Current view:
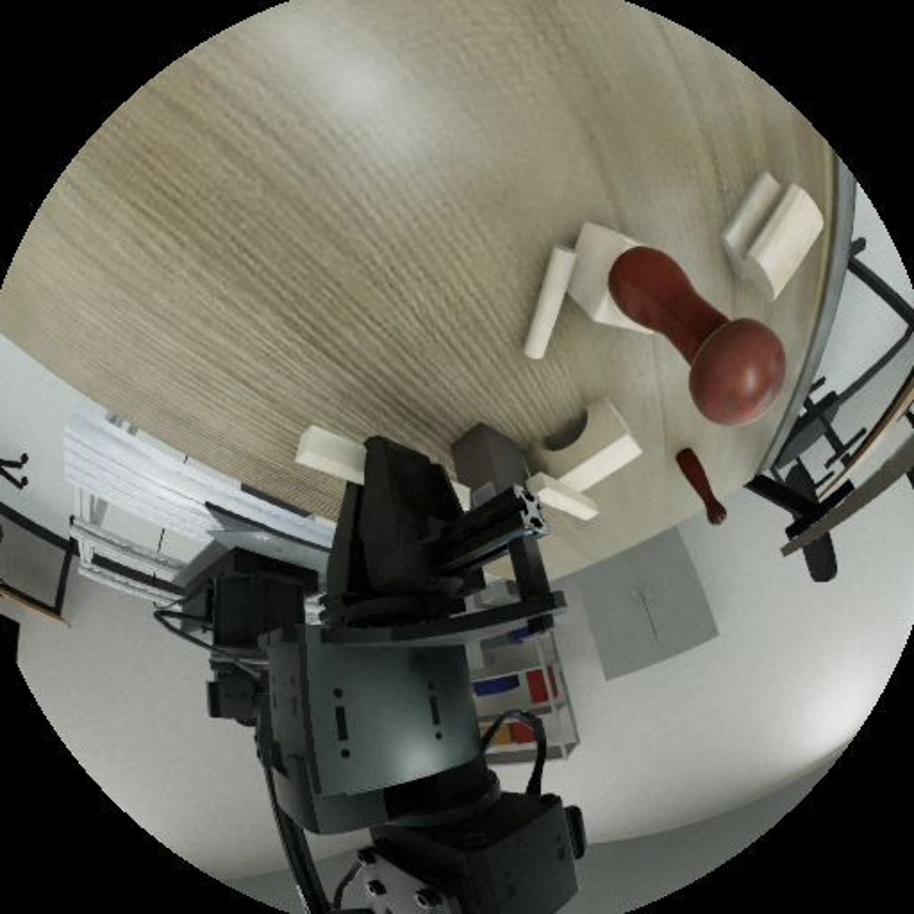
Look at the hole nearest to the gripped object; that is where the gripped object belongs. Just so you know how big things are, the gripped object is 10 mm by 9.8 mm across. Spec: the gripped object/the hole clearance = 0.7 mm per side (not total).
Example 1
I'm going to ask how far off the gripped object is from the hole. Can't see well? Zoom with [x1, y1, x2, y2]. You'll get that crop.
[360, 430, 540, 610]
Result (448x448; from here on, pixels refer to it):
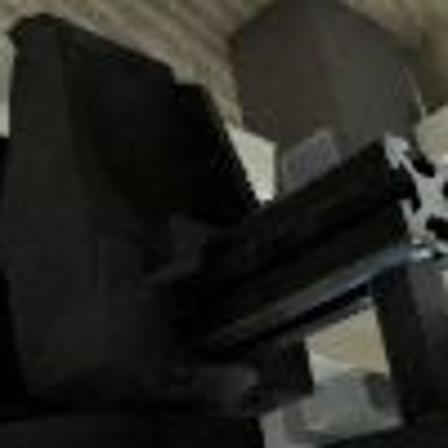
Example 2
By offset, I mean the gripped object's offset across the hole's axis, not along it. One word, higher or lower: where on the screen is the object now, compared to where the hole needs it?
lower
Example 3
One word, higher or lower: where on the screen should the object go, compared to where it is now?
higher
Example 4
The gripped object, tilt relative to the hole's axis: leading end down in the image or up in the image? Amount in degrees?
Unclear from this view: somewhere between 14° up and 14° down. I'd look again from closer, or from another side.
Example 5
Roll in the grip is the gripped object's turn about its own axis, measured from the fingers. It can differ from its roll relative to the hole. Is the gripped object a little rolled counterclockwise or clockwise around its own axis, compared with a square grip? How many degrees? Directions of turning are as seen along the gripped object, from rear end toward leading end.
clockwise, 14°
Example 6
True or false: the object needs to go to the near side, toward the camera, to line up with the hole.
False
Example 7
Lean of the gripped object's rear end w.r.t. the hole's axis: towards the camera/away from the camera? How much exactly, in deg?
Unclear from this view: probably between 8° towards and 20° away. I'd look again from closer, or from another side.
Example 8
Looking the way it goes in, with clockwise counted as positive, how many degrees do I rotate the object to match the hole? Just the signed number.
-15
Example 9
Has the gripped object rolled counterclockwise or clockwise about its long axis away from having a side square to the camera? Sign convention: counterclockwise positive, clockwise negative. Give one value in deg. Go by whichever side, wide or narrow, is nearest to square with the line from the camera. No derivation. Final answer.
26
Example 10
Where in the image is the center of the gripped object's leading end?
(254, 176)
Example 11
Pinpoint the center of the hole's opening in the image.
(310, 171)
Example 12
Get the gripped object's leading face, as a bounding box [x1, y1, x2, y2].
[233, 141, 275, 210]
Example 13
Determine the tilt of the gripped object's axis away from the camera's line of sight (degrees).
48°
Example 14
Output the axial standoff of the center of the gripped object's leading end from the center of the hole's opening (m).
0.0157 m
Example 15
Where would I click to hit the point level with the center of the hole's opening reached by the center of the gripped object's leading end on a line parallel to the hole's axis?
(315, 195)
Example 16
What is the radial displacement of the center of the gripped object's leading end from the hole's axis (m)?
0.0049 m
